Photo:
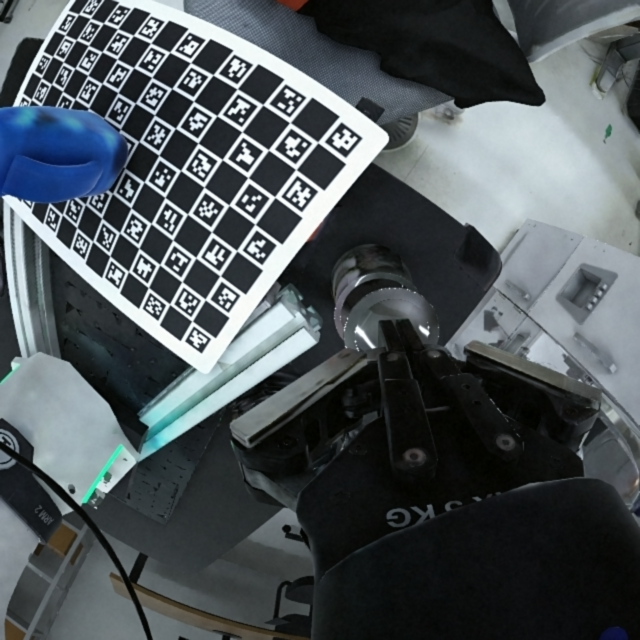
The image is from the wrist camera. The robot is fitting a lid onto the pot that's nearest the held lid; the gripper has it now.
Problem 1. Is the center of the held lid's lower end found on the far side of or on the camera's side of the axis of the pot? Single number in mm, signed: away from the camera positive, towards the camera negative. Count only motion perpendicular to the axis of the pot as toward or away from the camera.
6.4
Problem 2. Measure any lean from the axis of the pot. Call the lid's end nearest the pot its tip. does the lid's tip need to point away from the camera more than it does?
no
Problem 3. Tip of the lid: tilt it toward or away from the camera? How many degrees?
Toward, 4°
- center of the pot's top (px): (380,316)
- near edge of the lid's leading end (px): (379,288)
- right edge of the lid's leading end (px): (438,321)
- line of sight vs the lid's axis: 24°
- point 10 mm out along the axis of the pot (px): (381,323)
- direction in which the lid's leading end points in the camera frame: [0.08, -0.34, 0.94]
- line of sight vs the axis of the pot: 24°
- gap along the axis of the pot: 13.2 mm
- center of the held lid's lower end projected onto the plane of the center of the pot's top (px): (389,324)
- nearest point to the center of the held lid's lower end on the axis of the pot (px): (382,326)
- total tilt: 5°
